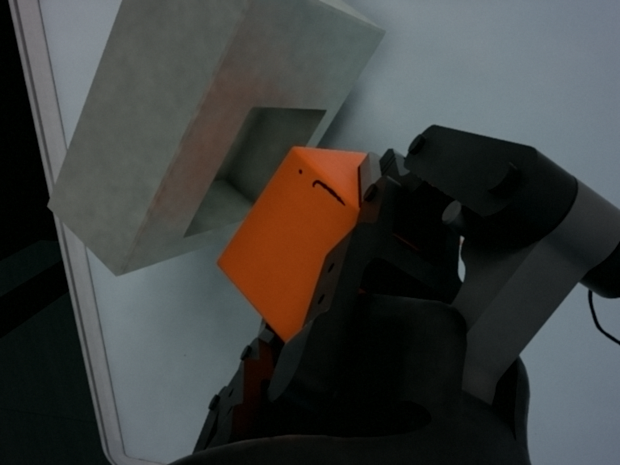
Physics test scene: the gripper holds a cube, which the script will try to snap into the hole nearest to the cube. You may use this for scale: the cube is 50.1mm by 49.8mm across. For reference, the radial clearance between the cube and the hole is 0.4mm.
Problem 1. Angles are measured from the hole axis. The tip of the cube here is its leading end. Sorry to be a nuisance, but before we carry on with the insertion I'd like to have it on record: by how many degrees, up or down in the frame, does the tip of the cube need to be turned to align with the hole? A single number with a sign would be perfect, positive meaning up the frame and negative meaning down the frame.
-5°

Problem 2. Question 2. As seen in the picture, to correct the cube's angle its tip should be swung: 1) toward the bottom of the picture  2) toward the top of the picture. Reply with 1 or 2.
1
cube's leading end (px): (293, 204)
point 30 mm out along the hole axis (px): (322, 223)
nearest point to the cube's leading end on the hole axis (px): (290, 196)

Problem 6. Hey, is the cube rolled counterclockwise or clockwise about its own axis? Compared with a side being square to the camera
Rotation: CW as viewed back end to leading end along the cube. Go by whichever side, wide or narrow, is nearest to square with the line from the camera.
counterclockwise
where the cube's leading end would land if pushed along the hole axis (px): (263, 178)
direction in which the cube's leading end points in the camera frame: [-0.66, -0.67, 0.33]

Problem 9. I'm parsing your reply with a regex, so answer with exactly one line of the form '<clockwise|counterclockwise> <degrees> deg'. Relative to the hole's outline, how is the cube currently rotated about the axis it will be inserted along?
clockwise 2 deg

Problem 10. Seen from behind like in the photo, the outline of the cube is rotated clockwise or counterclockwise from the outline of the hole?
clockwise

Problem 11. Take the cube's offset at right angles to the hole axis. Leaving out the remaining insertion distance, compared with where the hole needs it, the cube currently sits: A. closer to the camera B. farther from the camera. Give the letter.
B

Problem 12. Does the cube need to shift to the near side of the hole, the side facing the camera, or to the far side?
near
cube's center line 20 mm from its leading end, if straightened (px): (335, 239)
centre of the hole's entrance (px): (259, 170)

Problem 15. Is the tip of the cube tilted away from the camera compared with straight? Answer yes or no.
yes
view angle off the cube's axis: 67°
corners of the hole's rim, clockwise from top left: (251, 106), (327, 109), (264, 214), (182, 238)

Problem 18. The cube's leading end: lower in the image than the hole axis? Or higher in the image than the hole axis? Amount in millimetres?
lower, 1.4 mm

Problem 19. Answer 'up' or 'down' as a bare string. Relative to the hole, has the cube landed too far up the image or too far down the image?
down
